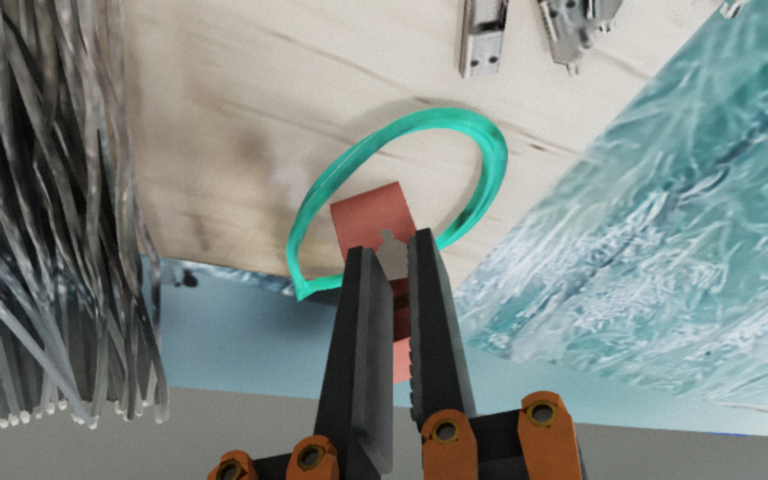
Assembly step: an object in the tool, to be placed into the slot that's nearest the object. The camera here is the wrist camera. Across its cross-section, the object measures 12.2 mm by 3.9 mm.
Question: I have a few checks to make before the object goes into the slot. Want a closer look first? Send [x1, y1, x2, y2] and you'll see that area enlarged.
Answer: [340, 210, 470, 340]
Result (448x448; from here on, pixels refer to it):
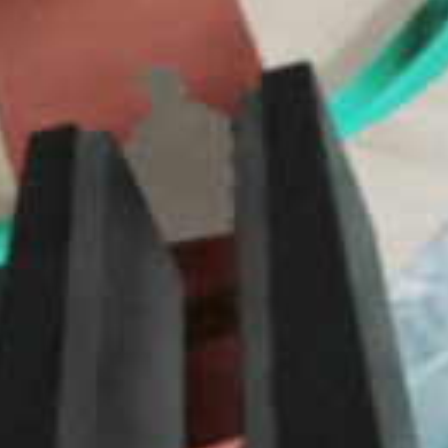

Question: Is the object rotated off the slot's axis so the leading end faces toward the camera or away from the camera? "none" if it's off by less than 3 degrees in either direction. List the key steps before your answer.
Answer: Leading end at (221, 245)
10 mm back along its center line: (185, 161)
If it were straight, that would be at (199, 183)
The difference has a component of 29.2 px away from the camera
At about 9.34 px/mm, that's 29.2 / 9.34 = 3.1 mm
Its back end leans asin(3.1 / 10) = 18° that way, so its leading end points toward the camera
Answer: toward

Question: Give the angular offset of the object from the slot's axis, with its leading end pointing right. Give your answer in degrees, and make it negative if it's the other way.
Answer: 2

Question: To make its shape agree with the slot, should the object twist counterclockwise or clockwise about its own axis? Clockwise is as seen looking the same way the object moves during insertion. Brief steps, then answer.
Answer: Across its leading end, its midline runs from (157, 257) to (287, 234)
Matched to the slot, that would run from (158, 270) to (285, 221)
So it's rolled about 17° clockwise
Answer: counterclockwise

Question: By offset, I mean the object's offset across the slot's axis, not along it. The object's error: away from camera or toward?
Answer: Toward the camera.

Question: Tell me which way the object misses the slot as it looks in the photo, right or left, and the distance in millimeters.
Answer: Right, 2.3 millimeters

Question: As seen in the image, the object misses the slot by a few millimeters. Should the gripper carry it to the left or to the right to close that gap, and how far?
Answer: To the left, 2.3 mm

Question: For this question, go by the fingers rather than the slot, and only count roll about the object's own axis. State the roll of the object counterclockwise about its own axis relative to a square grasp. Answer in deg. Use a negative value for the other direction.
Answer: -6
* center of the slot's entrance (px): (219, 312)
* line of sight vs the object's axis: 53 degrees
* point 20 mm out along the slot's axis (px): (175, 195)
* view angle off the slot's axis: 33 degrees
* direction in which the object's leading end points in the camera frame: [0.33, 0.77, 0.55]
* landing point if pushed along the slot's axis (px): (248, 321)
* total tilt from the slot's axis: 18 degrees
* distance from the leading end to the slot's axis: 3.0 mm
